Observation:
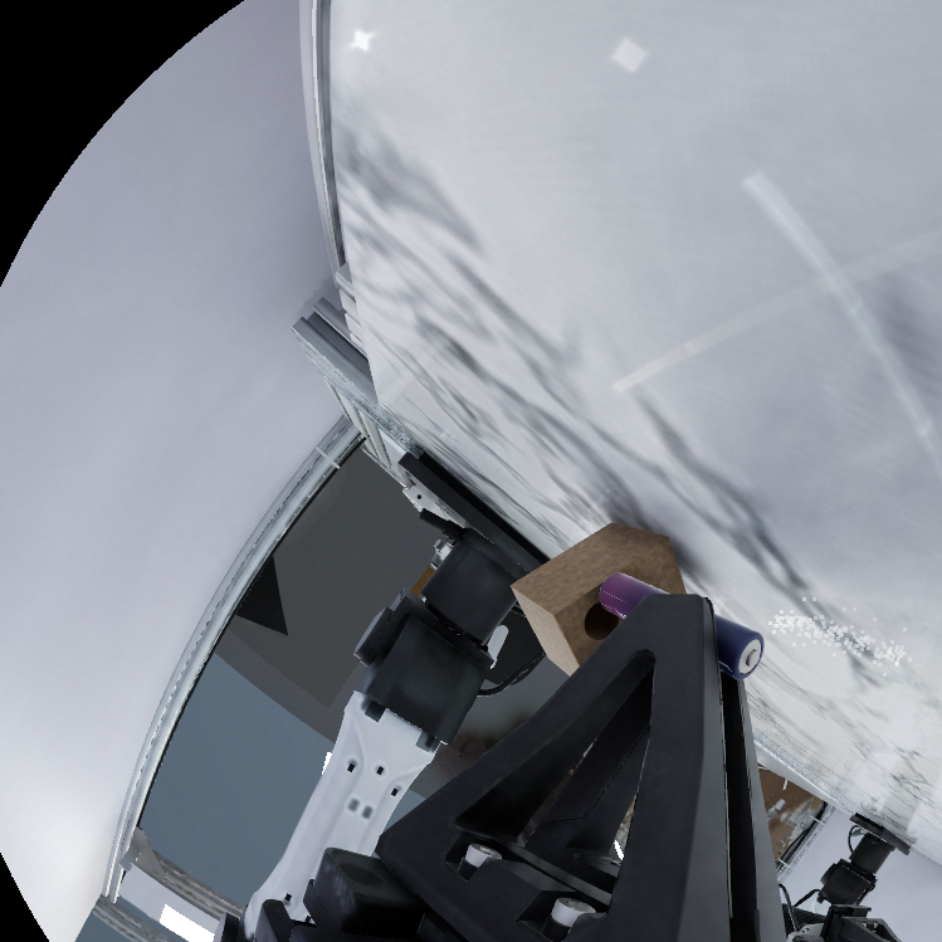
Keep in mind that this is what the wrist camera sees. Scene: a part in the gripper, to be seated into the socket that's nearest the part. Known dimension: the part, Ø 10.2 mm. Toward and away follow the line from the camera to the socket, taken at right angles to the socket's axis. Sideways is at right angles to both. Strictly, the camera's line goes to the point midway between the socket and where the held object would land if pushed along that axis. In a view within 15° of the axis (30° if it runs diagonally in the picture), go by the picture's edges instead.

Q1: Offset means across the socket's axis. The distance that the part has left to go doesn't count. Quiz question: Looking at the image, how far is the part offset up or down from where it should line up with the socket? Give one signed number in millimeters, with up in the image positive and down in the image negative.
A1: +8.2 mm

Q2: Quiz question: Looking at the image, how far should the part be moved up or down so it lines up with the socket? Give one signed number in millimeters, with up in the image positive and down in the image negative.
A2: -8.2 mm

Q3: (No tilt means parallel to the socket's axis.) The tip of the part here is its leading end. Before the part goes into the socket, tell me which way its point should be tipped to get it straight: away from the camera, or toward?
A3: Away
